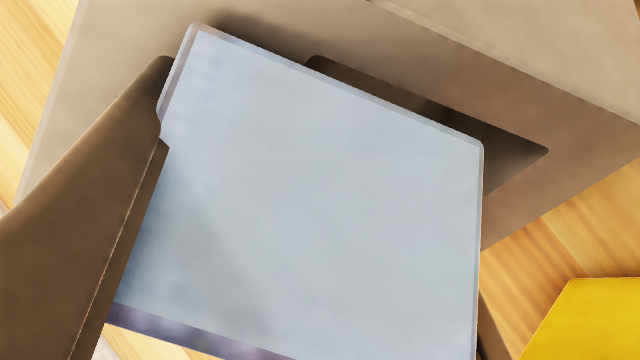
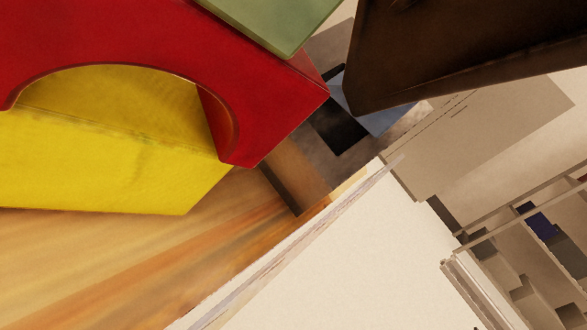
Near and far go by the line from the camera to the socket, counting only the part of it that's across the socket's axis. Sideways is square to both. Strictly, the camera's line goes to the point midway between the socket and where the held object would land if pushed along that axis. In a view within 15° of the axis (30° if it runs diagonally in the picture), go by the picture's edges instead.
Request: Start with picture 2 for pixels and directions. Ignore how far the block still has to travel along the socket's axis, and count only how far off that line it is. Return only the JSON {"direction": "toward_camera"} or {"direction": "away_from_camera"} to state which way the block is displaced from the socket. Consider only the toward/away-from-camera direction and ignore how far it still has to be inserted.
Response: {"direction": "away_from_camera"}
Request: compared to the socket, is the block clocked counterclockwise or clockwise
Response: counterclockwise
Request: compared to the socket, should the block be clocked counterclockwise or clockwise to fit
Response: clockwise
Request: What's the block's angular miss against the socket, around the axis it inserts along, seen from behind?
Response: 6 degrees counterclockwise
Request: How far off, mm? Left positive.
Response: -5.9 mm
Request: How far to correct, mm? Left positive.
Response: 5.9 mm
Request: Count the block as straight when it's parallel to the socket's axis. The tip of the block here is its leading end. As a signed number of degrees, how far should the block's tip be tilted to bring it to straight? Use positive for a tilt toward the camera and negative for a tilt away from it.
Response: -8°
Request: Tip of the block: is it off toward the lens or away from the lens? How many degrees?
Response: Toward the lens, 8°
